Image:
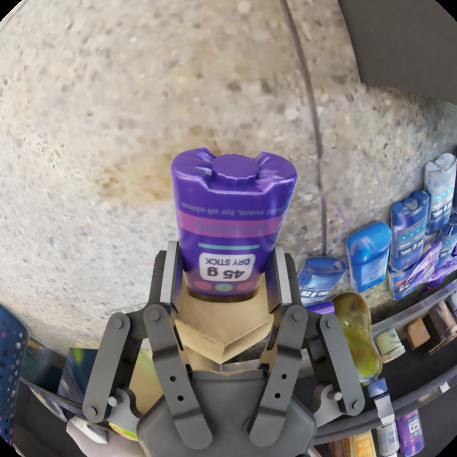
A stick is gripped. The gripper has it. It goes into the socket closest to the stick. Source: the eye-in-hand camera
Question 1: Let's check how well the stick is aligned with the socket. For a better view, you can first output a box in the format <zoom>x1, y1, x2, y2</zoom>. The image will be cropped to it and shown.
<zoom>90, 100, 360, 370</zoom>
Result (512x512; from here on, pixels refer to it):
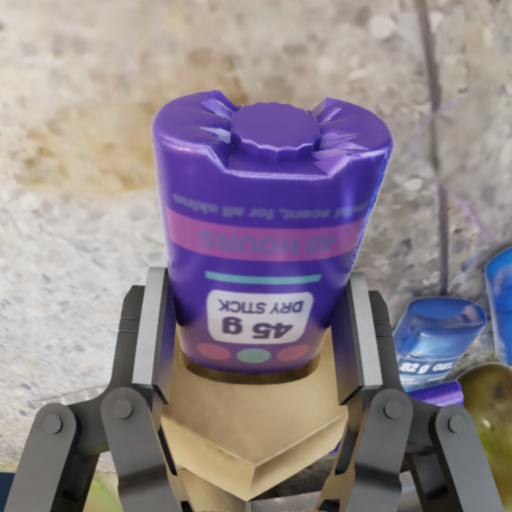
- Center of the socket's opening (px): (250, 351)
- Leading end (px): (250, 339)
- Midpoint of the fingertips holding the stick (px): (256, 294)
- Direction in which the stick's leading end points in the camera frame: [-0.08, 0.67, 0.74]
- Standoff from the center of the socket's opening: 0.45 cm
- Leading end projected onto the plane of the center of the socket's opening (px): (250, 346)
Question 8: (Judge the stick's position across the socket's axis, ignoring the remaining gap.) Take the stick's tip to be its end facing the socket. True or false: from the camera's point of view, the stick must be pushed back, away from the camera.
False
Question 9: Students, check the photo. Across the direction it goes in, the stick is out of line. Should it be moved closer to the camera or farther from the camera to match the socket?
Closer
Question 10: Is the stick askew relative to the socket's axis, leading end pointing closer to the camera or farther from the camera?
Farther
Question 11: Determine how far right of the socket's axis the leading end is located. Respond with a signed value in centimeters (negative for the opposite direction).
-0.04
